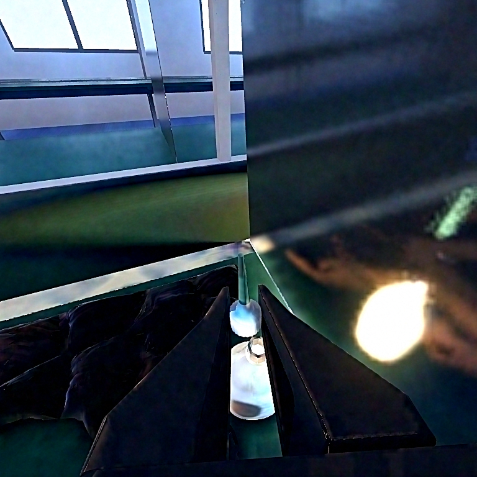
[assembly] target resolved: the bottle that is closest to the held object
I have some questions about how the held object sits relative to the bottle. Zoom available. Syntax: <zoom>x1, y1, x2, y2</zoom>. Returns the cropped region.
<zoom>190, 240, 330, 380</zoom>
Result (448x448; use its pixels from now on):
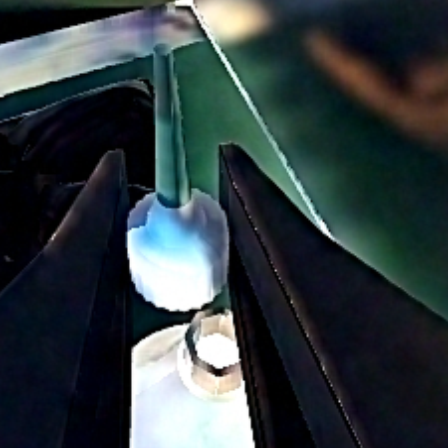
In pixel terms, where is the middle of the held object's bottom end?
(179, 263)
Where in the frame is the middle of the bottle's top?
(219, 340)
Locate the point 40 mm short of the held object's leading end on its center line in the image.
(165, 87)
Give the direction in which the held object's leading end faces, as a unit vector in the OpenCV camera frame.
[0.06, 0.79, 0.61]
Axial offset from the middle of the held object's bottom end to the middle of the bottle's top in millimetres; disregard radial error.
20.5 mm
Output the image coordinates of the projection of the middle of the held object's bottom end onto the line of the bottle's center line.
(227, 280)
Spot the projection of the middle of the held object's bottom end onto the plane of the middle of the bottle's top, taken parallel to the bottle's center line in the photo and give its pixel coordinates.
(176, 324)
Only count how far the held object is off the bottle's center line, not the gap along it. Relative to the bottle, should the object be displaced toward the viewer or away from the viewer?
Toward the viewer
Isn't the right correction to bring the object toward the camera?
Yes
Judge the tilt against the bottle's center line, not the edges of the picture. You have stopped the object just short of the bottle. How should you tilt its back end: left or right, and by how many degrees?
Right, 4°
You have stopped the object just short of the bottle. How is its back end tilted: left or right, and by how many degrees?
Left, 4°
